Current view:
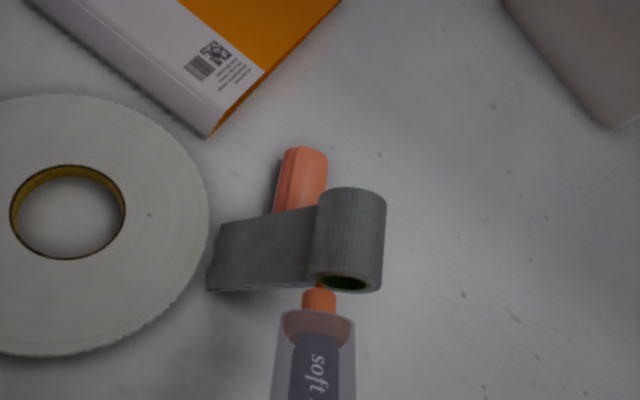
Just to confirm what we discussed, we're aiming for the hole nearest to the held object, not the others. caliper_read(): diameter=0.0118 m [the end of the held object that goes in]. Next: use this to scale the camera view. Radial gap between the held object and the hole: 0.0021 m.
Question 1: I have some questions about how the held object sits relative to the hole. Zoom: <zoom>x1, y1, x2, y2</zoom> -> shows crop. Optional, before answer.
<zoom>250, 240, 400, 390</zoom>
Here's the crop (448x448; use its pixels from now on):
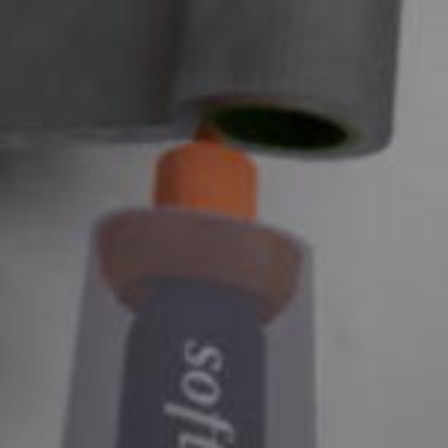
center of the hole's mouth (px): (279, 129)
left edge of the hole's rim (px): (211, 120)
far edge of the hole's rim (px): (275, 147)
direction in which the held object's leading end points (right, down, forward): [0.04, -0.65, 0.76]
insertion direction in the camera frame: [0.13, -0.89, 0.44]
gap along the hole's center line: 1 mm
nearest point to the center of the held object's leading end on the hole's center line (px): (278, 134)
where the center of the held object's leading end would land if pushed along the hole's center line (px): (209, 121)
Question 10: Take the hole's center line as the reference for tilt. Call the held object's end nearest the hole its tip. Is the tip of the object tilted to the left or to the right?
The tip is tilted to the left.
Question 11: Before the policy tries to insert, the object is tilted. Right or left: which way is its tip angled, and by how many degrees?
Left, 4 degrees
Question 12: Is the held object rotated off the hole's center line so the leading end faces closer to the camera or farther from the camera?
farther
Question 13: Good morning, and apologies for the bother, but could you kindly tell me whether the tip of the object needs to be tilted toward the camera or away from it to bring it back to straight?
Toward
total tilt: 23 degrees
